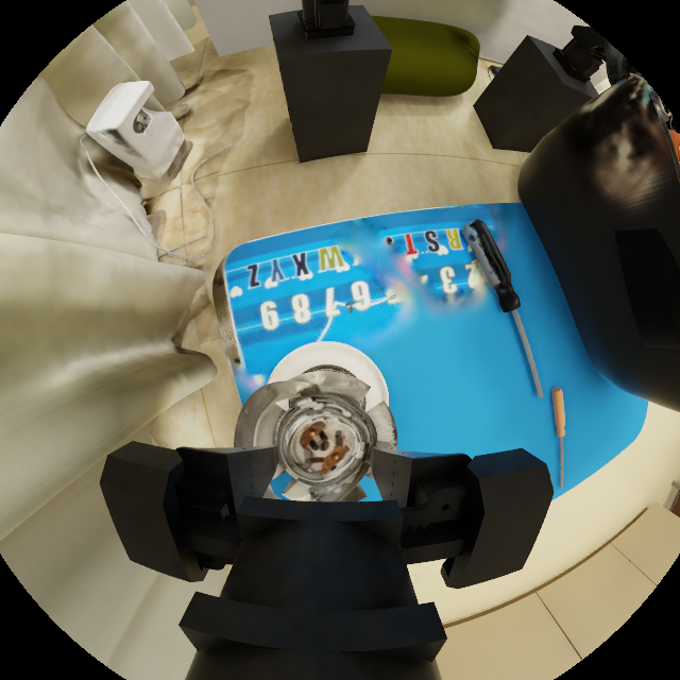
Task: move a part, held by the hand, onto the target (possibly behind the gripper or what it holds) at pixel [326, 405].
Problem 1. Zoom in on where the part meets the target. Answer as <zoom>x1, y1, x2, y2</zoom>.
<zoom>180, 280, 440, 540</zoom>
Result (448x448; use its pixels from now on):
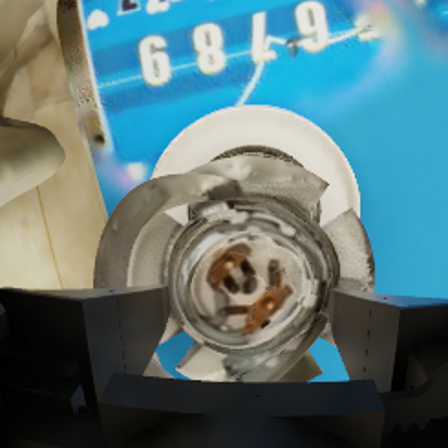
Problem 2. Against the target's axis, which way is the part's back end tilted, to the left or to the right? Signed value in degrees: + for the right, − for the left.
-1
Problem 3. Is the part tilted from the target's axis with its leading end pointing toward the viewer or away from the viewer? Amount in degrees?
away, 13 degrees
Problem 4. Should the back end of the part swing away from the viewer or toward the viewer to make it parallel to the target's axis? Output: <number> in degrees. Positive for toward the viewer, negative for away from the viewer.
-13
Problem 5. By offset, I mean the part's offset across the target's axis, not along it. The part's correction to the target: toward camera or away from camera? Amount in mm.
Toward camera, 9.8 mm.
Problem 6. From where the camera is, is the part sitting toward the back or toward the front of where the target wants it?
back
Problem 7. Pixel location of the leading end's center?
(249, 281)
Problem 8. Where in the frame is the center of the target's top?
(252, 215)
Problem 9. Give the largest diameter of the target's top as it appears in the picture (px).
215 px
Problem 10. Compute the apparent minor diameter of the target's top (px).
201 px
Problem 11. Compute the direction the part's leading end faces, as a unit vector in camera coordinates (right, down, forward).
[-0.03, 0.12, 0.99]
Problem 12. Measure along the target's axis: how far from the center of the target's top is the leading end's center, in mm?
Unclear at this size: probably 41 to 65 mm. A closer look would help.
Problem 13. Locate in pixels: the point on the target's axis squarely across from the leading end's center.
(251, 259)
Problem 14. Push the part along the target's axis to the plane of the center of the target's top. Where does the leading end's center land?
(251, 234)
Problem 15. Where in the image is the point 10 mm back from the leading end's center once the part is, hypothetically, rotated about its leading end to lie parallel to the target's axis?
(249, 293)
